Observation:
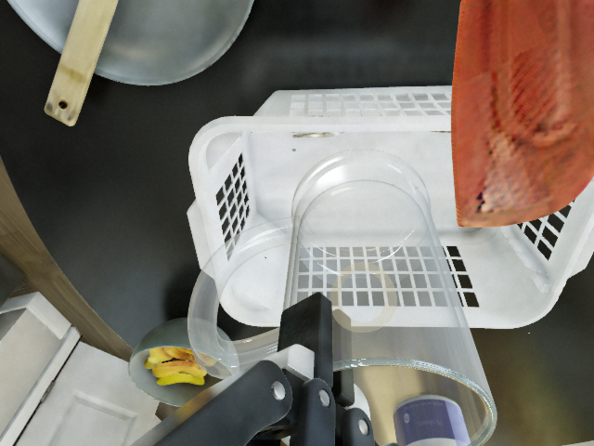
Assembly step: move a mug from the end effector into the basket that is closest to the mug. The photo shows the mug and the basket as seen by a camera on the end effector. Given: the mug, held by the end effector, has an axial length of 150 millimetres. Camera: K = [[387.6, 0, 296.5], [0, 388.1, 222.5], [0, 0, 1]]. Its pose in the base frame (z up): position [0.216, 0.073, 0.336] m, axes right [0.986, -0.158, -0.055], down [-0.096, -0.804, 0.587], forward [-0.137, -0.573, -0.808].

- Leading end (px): [358, 208]
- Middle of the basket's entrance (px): [390, 242]
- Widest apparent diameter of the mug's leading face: 135 px
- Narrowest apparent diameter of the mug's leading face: 109 px
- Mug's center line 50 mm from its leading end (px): [363, 256]
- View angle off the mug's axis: 35°
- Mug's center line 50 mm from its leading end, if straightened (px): [365, 255]
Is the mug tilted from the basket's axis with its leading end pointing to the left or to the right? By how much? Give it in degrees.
Right, 1°
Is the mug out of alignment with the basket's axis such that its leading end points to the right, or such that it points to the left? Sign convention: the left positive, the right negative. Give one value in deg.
-1
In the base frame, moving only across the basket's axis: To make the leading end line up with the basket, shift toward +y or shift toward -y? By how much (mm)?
-y, 35.5 mm
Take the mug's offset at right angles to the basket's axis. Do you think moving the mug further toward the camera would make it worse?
Yes
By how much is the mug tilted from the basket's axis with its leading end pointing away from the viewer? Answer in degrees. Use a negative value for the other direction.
-1
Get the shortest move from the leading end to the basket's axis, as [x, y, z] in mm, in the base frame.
[21.6, -35.5, 0.0]
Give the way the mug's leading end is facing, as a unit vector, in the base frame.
[0.02, 0.01, -1.00]
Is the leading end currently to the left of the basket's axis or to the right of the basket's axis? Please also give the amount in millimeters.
Left, 17.9 mm
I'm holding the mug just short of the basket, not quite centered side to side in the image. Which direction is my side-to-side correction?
Rightward.
